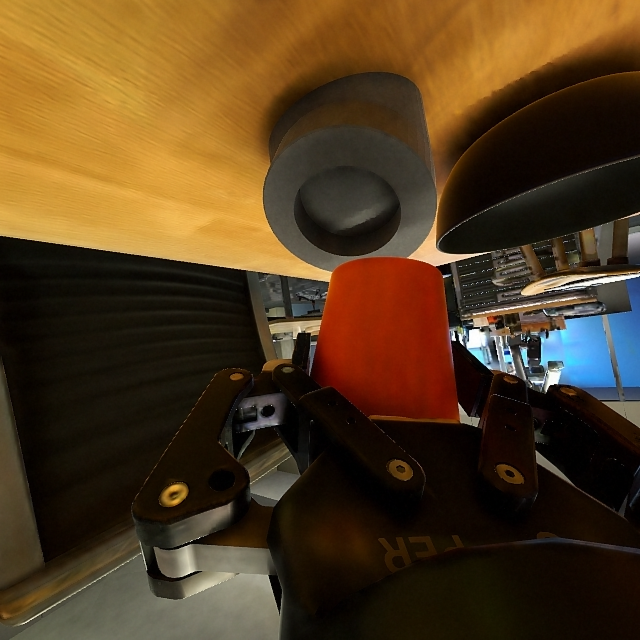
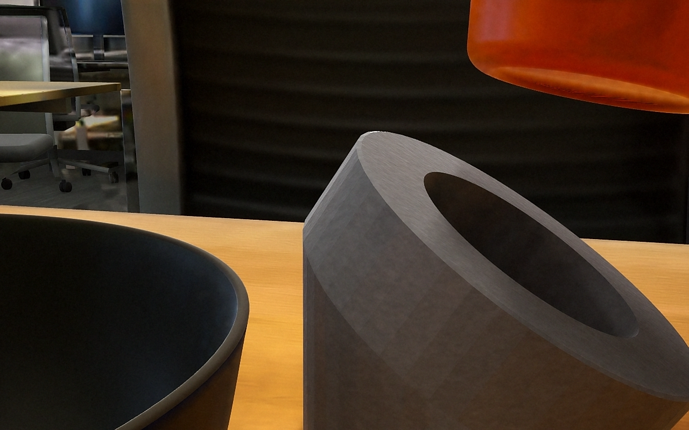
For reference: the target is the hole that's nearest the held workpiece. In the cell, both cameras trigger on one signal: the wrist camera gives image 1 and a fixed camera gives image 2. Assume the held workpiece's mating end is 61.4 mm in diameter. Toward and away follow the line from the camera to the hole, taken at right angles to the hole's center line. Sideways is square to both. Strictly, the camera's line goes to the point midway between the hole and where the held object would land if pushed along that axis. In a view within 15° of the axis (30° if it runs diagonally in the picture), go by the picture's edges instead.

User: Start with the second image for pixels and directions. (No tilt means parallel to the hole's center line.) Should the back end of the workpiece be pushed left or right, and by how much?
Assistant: Right, 24°
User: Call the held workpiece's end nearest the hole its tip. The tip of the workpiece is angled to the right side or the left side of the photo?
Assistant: It is angled to the right side.
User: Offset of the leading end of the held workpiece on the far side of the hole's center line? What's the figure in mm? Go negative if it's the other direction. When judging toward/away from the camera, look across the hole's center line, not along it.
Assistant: -23.2
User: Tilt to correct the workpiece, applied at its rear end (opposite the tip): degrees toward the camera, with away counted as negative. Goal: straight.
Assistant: 9°
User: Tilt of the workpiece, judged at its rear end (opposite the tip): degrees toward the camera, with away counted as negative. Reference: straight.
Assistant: -9°
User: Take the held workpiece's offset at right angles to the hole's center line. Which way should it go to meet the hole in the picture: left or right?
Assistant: Right
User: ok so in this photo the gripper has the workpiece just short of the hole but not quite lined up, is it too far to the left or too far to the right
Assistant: too far to the left
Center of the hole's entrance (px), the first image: (345, 217)
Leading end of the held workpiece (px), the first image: (385, 272)
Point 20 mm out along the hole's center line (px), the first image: (342, 240)
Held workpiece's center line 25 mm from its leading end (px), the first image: (382, 318)
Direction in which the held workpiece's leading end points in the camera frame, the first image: [0.08, -0.99, 0.11]
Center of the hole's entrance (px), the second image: (530, 248)
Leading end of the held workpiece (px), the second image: (593, 90)
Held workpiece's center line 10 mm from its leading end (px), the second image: (604, 44)
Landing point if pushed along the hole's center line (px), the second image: (480, 240)
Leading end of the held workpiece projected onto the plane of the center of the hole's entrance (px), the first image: (388, 220)
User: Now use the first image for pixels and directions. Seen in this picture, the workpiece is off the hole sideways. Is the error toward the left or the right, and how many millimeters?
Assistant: Toward the right, 25.6 mm
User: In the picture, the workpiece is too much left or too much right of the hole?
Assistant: Too much right
